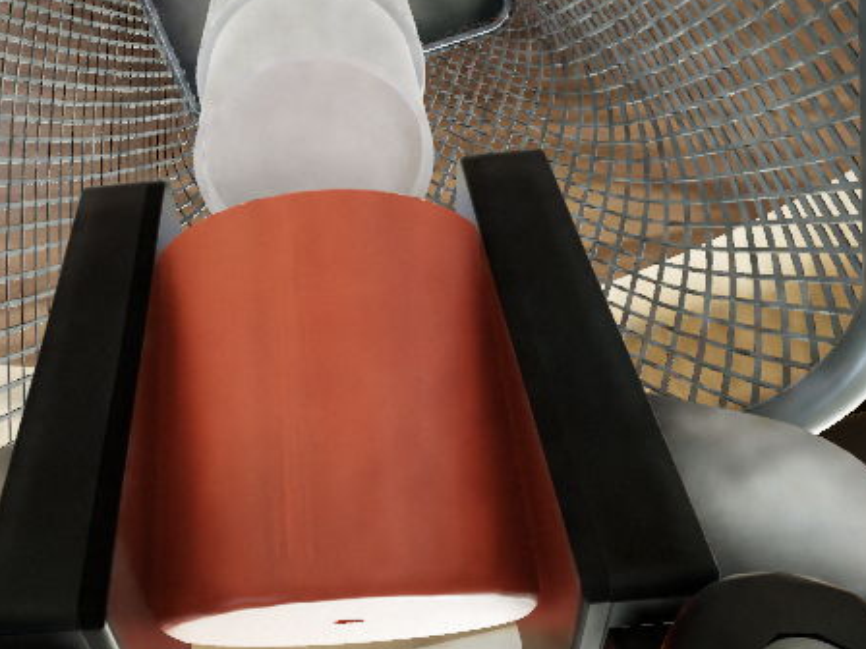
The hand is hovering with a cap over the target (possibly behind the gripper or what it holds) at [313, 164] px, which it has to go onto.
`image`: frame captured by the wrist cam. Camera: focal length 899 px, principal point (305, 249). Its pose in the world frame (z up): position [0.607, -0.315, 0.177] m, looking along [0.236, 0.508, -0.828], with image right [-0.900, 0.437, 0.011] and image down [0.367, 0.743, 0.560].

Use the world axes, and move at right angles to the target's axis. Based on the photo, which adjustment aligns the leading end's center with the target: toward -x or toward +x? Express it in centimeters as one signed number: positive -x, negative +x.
-0.01

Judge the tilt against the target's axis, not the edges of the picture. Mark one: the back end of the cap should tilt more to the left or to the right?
left

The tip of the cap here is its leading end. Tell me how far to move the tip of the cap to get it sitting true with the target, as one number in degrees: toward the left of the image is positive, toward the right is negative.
-2°

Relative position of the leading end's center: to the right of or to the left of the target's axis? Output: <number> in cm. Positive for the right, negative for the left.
0.04

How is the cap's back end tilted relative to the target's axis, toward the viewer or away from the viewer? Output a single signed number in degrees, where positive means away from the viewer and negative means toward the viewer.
27

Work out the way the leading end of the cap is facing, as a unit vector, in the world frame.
[-0.16, -0.43, -0.89]

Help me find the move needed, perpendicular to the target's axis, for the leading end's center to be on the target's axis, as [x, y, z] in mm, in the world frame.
[0.1, -0.7, 0.0]

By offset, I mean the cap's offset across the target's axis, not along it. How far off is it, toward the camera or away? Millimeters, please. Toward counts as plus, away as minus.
-0.6 mm

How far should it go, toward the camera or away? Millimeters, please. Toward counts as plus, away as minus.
+0.6 mm

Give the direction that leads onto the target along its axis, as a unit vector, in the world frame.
[0.00, 0.00, -1.00]
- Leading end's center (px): (322, 276)
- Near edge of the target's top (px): (308, 49)
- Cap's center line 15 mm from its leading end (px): (336, 461)
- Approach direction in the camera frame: [-0.01, -0.56, 0.83]
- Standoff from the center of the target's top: 1.75 cm
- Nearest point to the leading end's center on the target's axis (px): (317, 270)
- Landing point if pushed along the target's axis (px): (317, 170)
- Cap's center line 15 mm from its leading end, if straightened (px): (328, 409)
